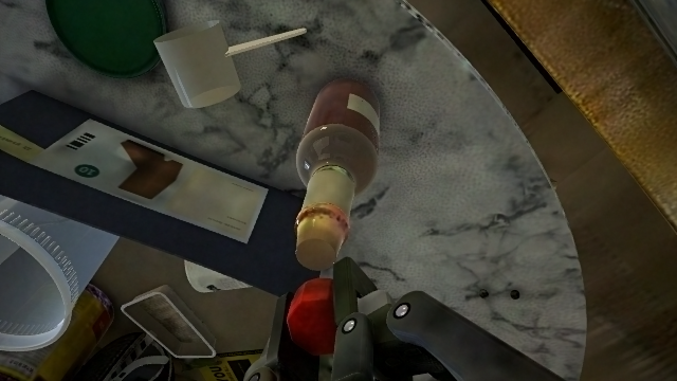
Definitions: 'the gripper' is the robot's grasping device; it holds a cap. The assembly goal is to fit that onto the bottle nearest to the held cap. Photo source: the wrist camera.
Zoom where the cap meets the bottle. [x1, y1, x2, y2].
[220, 201, 400, 381]
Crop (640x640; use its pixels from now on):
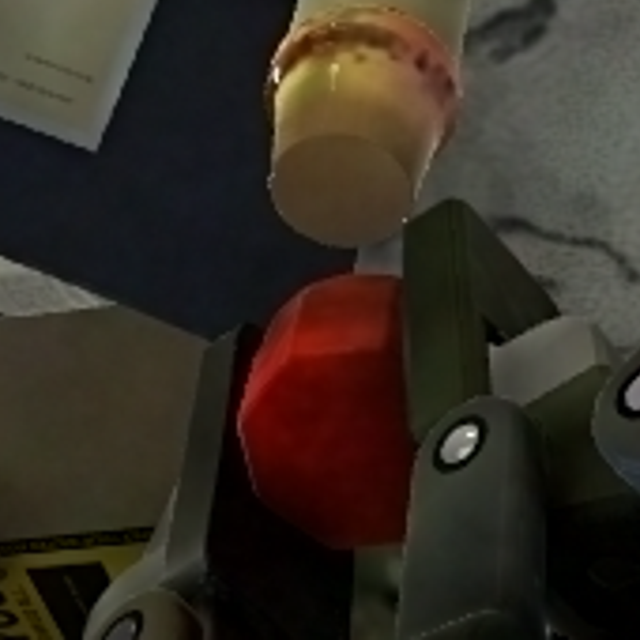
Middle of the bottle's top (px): (341, 192)
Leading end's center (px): (370, 370)
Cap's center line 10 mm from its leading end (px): (361, 425)
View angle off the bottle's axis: 40°
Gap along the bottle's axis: 27 mm
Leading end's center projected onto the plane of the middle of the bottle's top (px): (397, 212)
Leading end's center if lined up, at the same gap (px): (307, 348)
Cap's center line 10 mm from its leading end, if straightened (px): (358, 441)
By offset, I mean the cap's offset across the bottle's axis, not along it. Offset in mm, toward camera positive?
-1 mm
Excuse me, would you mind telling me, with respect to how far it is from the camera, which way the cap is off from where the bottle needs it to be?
Too far from the camera
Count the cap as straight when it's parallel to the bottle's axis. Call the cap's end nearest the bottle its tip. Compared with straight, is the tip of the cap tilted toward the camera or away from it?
The tip is tilted 12° away from the camera.
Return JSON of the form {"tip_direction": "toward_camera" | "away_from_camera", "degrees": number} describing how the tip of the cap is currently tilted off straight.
{"tip_direction": "away_from_camera", "degrees": 12}
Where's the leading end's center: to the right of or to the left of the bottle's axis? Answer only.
Right
